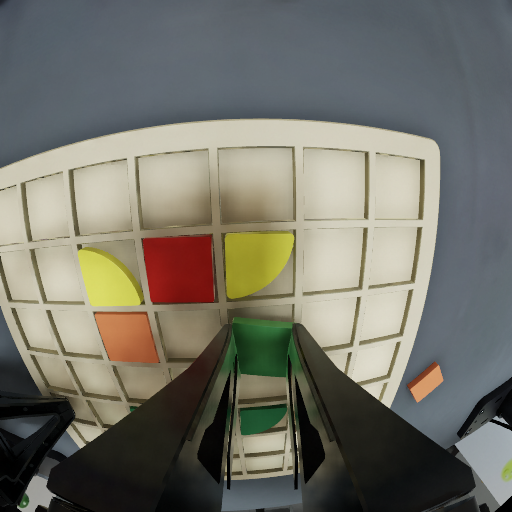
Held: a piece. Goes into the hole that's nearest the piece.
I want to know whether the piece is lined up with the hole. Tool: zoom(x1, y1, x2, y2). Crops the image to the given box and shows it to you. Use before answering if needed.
zoom(180, 280, 320, 420)
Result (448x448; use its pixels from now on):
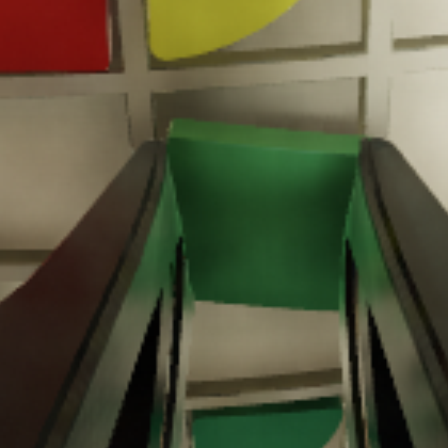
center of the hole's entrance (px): [262, 175]
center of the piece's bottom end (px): [263, 210]
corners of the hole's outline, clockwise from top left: [151, 92], [366, 76], [359, 243], [167, 260]
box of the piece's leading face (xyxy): [159, 115, 378, 290]
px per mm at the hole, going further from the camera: 6.3
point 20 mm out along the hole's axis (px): [283, 275]
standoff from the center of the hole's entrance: 3.3 mm
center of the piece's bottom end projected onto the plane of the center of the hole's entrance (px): [260, 195]
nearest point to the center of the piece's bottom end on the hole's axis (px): [265, 189]

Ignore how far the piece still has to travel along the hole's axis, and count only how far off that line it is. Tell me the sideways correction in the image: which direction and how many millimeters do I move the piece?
Right, 0.8 mm

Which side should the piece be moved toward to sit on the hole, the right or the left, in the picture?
right

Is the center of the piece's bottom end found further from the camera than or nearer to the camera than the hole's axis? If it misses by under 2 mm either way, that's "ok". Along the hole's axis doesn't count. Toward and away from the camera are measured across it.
further

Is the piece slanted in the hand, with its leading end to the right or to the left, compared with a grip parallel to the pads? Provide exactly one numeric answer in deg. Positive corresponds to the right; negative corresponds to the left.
0

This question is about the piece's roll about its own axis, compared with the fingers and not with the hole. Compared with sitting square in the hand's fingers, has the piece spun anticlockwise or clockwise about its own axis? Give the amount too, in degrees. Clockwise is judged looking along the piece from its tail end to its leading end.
clockwise, 7°

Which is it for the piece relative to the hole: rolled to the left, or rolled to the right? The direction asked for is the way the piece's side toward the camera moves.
right

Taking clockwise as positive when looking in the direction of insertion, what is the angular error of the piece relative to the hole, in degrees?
8°

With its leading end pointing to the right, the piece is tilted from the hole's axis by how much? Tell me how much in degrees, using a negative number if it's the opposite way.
6

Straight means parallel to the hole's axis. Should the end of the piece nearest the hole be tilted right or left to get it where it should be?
left
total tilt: 7°
